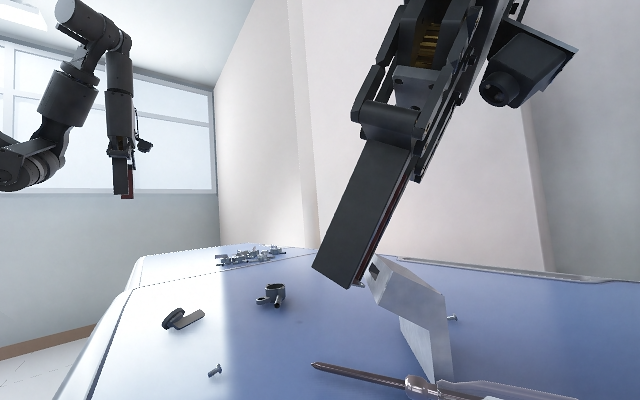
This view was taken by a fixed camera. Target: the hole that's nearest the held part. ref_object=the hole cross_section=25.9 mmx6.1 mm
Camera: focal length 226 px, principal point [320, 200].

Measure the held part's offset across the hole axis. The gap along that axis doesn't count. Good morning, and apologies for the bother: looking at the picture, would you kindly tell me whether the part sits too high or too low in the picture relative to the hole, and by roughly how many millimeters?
Too low, by 10.3 mm
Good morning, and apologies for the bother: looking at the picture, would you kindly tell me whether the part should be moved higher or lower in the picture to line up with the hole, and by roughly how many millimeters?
Higher, by 10.3 mm
